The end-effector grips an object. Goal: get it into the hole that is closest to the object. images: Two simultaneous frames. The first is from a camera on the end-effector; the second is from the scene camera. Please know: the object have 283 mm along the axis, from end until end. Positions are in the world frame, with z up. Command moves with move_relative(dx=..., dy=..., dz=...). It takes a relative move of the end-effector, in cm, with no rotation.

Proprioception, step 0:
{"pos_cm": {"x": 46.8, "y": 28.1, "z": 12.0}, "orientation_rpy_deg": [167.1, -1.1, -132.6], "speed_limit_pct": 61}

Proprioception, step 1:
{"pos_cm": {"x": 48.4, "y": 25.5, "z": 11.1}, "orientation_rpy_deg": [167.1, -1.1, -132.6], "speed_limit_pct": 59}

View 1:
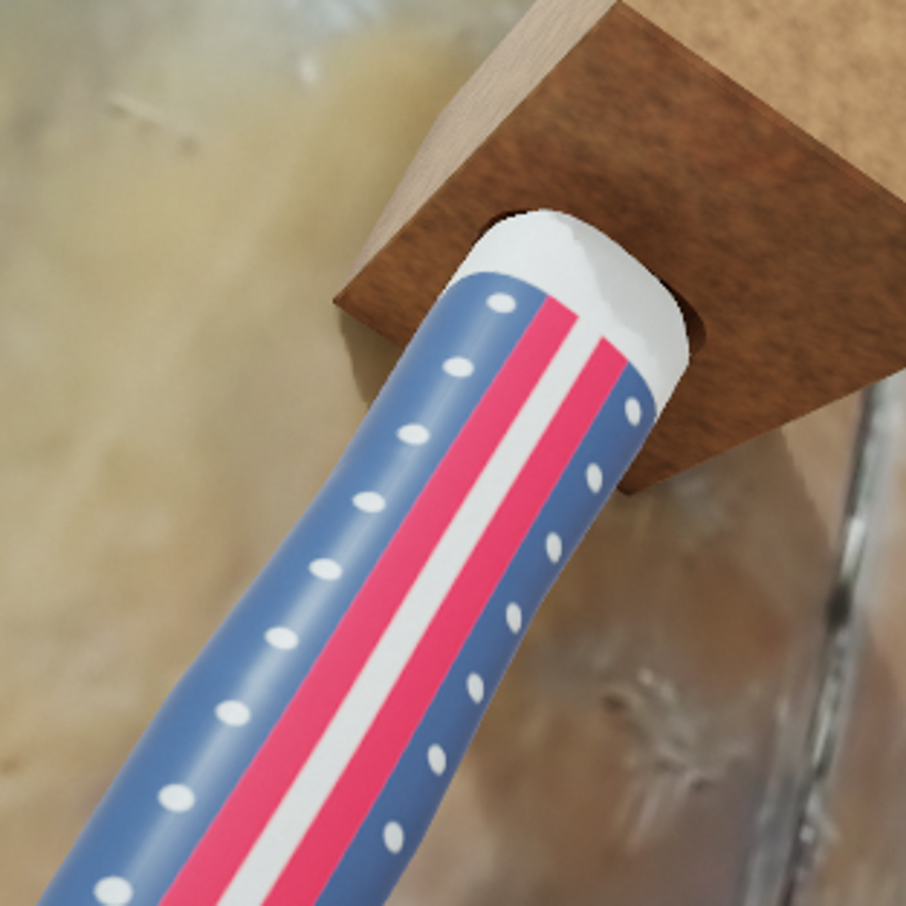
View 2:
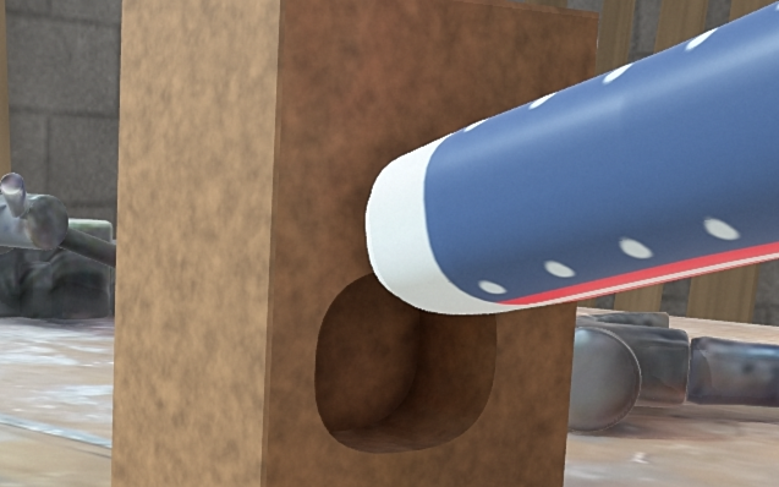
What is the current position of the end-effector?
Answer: {"x": 48.4, "y": 25.5, "z": 11.1}
